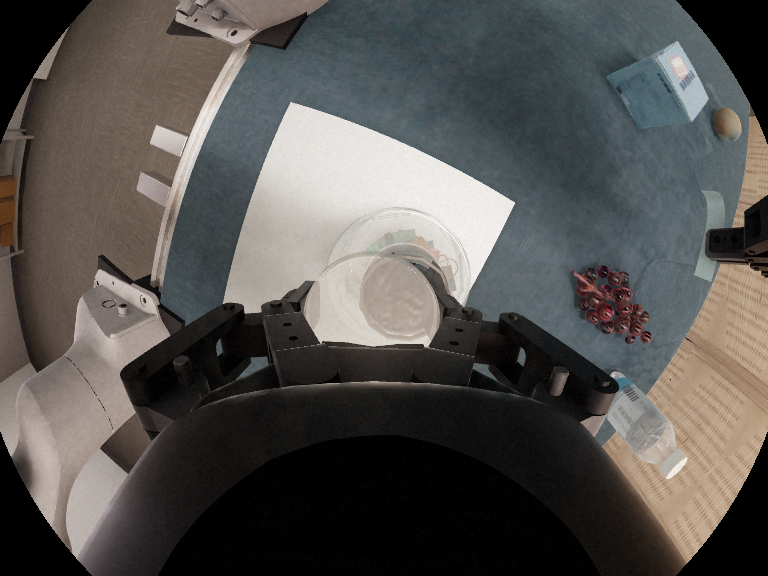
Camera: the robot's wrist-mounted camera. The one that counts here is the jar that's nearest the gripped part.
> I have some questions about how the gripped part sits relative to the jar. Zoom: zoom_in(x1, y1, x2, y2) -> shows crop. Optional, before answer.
zoom_in(230, 130, 510, 410)
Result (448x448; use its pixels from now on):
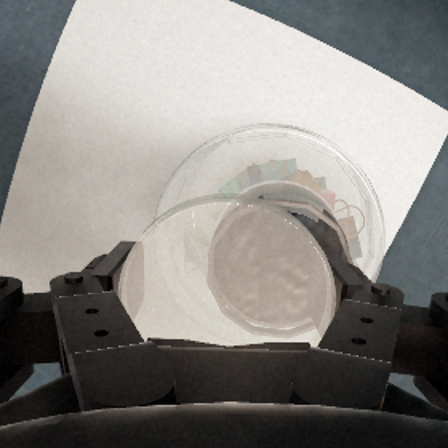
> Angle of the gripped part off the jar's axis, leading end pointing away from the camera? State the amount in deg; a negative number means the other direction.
1
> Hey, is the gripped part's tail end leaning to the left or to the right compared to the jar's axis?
right
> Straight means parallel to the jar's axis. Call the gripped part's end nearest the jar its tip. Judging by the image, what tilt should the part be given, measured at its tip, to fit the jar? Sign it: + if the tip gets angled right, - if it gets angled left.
5°
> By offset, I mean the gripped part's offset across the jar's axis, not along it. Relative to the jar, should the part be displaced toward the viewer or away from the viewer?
Away from the viewer
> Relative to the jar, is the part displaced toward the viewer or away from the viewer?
Toward the viewer
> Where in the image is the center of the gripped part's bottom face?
(226, 297)
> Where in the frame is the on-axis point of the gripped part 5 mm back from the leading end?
(226, 304)
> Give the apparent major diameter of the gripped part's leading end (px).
207 px
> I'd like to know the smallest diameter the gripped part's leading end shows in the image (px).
191 px
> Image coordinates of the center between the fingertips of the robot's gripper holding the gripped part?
(226, 275)
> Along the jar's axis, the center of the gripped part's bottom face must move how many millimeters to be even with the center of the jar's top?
33.6 mm
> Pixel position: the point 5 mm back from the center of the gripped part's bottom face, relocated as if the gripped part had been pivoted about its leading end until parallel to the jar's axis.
(224, 304)
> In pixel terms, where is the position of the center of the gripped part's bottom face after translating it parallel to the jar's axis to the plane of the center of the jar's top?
(235, 259)
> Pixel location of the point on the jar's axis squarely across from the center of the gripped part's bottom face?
(281, 313)
